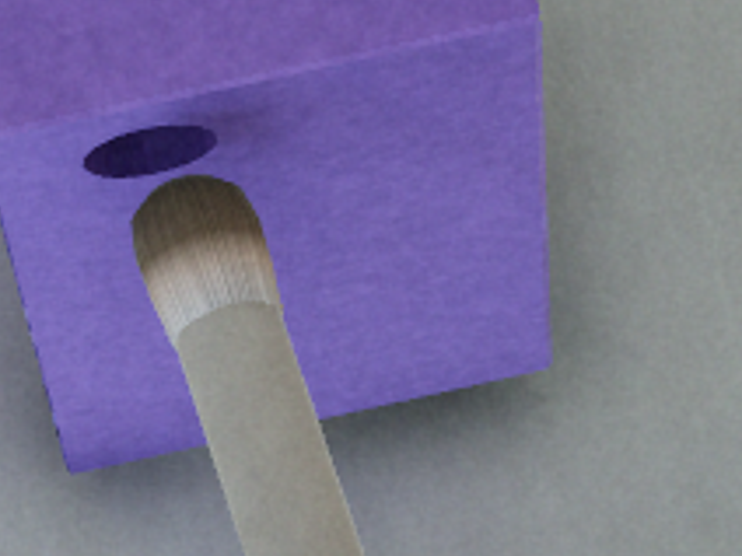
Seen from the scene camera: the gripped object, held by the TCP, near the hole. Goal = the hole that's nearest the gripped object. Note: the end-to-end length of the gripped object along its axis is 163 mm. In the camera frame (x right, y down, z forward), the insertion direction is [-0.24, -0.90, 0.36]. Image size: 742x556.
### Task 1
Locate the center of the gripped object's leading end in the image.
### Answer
x=179, y=186

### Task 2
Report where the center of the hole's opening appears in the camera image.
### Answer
x=150, y=151

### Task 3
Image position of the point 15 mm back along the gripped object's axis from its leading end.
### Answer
x=235, y=350

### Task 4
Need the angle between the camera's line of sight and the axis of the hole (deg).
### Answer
66.4

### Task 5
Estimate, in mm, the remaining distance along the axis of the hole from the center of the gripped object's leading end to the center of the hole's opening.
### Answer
6.2 mm

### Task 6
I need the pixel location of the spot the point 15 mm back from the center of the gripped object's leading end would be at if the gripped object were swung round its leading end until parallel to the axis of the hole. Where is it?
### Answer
x=218, y=359

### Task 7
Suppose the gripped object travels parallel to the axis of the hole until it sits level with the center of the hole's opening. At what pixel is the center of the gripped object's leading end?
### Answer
x=163, y=115

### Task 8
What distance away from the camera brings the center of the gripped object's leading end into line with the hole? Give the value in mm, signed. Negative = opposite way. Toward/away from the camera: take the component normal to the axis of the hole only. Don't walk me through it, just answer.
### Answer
6.3

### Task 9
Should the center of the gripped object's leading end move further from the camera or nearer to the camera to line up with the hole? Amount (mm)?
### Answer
6.3 mm further

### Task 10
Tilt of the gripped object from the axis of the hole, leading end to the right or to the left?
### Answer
Left

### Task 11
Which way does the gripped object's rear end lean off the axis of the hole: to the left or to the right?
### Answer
Right
